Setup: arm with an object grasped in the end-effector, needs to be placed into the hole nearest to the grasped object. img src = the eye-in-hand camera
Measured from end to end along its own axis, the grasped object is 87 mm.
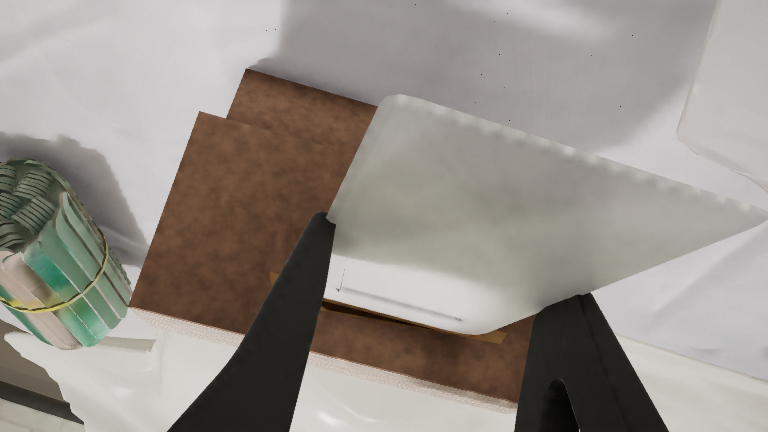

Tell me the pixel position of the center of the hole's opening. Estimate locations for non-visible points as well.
(388, 315)
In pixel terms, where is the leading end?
(386, 313)
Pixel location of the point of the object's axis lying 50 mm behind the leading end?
(465, 255)
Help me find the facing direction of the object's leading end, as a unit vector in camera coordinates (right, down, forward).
[-0.24, 0.32, 0.92]
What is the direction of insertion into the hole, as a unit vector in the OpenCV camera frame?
[-0.18, 0.30, 0.94]
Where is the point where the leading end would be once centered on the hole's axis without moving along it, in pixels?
(394, 309)
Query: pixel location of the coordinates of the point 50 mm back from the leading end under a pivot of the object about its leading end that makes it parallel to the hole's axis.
(447, 260)
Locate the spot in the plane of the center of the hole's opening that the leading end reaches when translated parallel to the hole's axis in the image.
(380, 318)
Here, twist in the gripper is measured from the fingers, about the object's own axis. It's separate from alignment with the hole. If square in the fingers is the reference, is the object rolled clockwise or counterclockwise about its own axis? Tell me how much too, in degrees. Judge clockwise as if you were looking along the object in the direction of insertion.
0°
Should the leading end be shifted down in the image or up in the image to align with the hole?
up
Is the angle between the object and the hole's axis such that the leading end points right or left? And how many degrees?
left, 3°
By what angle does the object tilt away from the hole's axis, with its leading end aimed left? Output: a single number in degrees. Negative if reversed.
3
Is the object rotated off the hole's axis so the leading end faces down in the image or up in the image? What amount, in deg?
down, 1°
